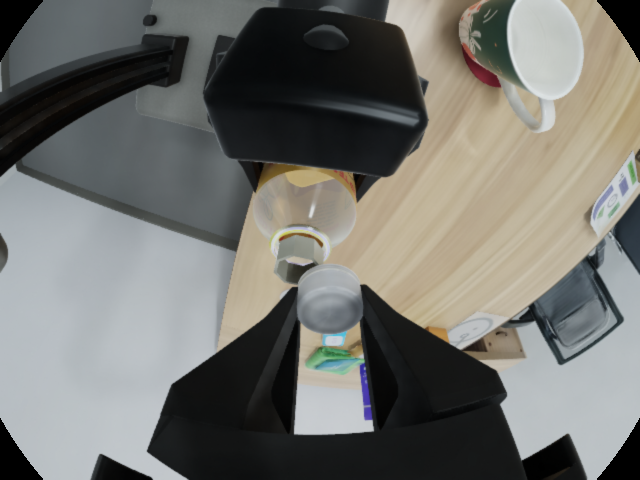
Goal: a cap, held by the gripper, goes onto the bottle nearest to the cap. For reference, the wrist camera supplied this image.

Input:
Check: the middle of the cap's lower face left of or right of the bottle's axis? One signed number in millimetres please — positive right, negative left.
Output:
15.0
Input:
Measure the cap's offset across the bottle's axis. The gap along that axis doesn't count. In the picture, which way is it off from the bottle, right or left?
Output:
right
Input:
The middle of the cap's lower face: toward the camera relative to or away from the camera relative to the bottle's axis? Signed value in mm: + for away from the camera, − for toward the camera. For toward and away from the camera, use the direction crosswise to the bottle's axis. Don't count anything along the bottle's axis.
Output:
4.1
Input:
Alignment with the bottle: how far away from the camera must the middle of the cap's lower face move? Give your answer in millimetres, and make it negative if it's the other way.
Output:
-4.1
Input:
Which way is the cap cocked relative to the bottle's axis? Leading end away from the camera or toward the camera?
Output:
away
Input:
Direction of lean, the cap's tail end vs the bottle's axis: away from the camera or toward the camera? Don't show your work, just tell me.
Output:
toward
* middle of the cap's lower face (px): [329, 290]
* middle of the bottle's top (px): [298, 271]
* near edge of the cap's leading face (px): [331, 263]
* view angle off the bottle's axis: 51 deg
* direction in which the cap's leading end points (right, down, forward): [0.00, -0.48, 0.88]
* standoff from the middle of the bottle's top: 7.2 mm
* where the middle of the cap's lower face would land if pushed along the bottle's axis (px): [329, 278]
